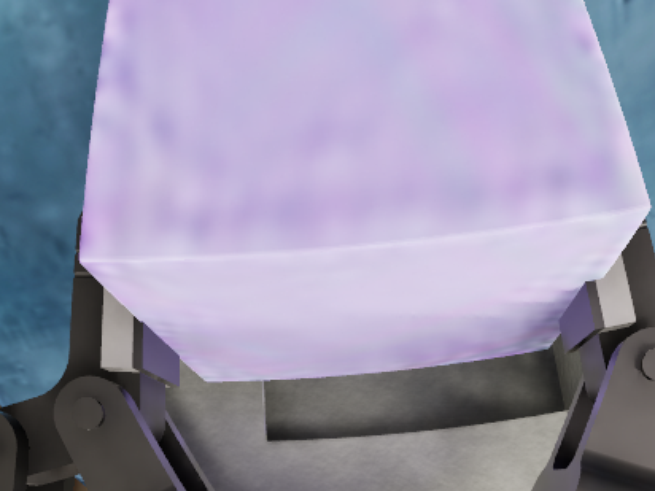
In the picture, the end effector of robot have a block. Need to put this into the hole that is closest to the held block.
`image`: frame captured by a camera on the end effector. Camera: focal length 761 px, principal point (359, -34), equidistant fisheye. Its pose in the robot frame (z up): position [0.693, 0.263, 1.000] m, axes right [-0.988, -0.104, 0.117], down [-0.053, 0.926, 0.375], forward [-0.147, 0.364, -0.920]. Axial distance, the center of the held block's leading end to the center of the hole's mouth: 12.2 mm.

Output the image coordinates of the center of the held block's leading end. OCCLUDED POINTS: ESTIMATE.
(363, 223)
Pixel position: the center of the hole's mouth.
(417, 282)
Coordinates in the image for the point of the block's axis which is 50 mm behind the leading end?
(350, 105)
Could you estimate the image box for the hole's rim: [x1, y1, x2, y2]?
[255, 143, 594, 441]
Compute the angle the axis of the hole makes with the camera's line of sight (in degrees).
21°
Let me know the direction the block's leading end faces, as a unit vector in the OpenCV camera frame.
[0.05, 0.67, 0.74]
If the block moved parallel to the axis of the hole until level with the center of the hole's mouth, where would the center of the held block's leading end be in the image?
(358, 243)
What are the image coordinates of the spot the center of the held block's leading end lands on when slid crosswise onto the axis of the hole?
(426, 264)
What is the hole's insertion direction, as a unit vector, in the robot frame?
[-0.06, 0.90, -0.43]
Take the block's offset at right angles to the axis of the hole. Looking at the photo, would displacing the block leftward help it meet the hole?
No
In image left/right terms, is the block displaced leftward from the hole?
Yes
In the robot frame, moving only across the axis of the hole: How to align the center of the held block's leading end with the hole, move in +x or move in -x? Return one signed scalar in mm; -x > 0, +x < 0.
+12.9
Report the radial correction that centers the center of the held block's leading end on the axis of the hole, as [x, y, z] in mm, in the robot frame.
[-12.9, 3.8, 9.7]
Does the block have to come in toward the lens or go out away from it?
in
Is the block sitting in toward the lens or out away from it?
out
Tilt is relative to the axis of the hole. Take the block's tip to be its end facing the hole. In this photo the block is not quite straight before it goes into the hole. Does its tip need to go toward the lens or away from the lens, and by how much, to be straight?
Toward the lens, 3°
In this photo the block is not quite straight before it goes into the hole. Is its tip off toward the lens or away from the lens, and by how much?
Away from the lens, 3°
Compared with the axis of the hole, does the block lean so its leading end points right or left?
Right
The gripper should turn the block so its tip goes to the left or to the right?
So the tip goes to the left.
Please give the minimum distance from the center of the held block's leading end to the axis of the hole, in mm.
16.6 mm
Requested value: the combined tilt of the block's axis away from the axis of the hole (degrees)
7°
